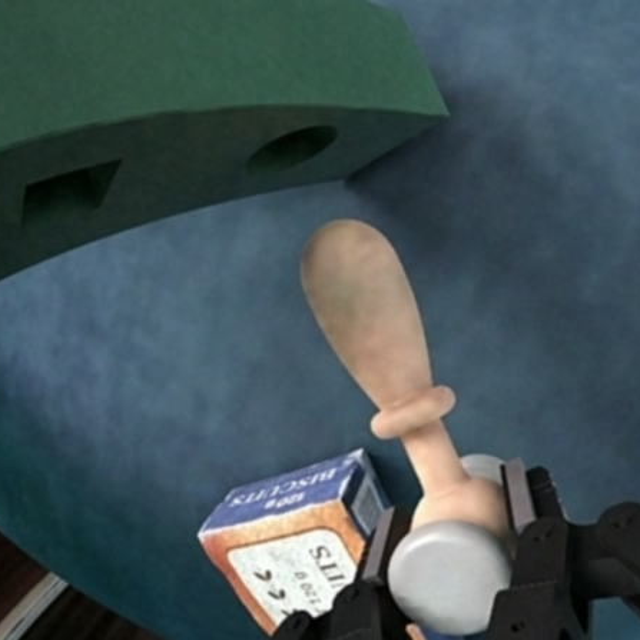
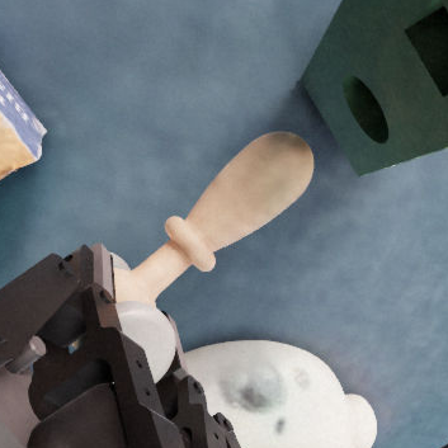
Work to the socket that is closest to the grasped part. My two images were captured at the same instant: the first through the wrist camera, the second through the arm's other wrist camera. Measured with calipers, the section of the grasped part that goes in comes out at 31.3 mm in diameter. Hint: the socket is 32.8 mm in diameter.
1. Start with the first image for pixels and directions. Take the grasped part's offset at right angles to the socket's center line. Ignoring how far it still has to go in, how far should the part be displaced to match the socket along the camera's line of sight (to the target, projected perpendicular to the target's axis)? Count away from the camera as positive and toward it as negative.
-4.2 mm
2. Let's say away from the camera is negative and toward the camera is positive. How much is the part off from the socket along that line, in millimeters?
-4.2 mm
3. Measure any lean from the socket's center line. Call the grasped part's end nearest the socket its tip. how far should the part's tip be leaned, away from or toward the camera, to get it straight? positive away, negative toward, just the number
-14°
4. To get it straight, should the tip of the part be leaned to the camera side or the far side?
Lean it 14° to the camera side.
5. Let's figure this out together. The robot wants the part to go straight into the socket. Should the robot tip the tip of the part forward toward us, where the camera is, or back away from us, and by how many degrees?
Forward toward us, 14 degrees.
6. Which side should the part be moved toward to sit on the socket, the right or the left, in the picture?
left
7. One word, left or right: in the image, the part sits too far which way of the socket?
right
